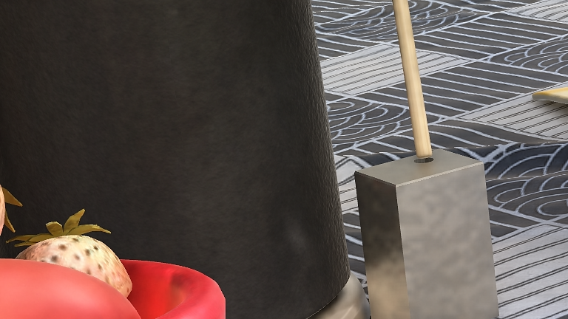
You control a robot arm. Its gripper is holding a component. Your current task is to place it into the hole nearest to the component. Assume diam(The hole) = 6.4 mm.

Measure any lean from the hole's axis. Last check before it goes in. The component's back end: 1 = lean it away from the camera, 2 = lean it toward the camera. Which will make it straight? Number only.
2
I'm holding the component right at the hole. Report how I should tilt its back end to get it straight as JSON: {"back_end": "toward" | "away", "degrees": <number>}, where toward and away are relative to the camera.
{"back_end": "toward", "degrees": 26}
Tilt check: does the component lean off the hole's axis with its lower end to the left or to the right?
right
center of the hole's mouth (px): [423, 160]
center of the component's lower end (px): [424, 157]
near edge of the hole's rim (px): [424, 163]
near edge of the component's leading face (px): [424, 155]
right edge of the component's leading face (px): [432, 155]
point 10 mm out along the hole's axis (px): [420, 129]
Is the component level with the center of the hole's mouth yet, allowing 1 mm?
yes
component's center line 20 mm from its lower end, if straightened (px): [418, 95]
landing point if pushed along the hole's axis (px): [425, 160]
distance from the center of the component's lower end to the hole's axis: 0 mm
